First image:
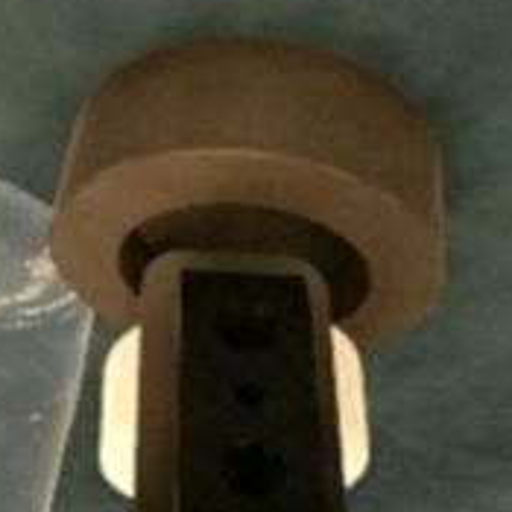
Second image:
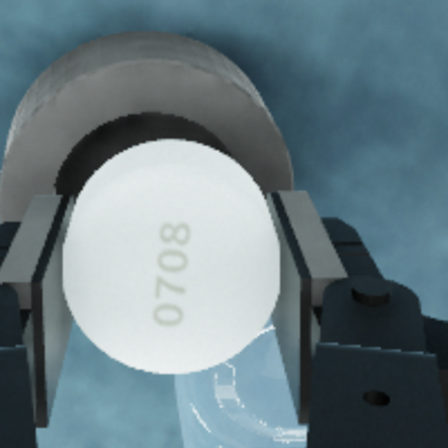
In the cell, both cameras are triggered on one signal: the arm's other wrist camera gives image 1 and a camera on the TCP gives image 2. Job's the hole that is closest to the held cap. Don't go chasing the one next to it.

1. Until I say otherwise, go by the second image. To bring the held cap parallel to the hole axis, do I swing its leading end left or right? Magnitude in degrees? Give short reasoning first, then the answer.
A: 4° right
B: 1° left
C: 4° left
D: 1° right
Leading end at (170, 233)
10 mm back along its center line: (171, 257)
If it were straight, that would be at (176, 263)
The difference has a component of 4.3 px left
At about 5.94 px/mm, that's 4.3 / 5.94 = 0.7 mm
Its rear end leans asin(0.7 / 10) = 4° that way, so its leading end points right
Final answer: C
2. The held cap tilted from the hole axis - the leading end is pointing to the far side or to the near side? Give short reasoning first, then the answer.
Leading end at (170, 233)
10 mm back along its center line: (171, 257)
If it were straight, that would be at (176, 263)
The difference has a component of 6.7 px to the near side
At about 5.24 px/mm, that's 6.7 / 5.24 = 1.3 mm
Its rear end leans asin(1.3 / 10) = 7° that way, so its leading end points to the far side
Final answer: far side
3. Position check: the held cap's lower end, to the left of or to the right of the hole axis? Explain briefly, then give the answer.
Leading end at (170, 233), hole at (148, 201)
Gap along the axis ≈ 13.0 mm
Pushed straight in, it lands at (164, 199)
Its miss has a component of 15.8 px right
Scale that way ≈ 5.15 px/mm
Offset = 15.8 / 5.15 = 3.1 mm
Final answer: right
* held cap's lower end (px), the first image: (232, 366)
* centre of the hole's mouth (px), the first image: (243, 277)
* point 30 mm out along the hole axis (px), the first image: (220, 474)
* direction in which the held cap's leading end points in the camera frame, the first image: [0.00, -0.85, 0.52]
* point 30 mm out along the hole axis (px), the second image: (162, 289)
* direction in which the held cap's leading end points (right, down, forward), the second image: [0.00, -0.16, 0.99]
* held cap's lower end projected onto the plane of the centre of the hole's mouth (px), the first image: (241, 288)
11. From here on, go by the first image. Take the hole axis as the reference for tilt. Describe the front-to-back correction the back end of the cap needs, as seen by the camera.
Leaning away from the camera
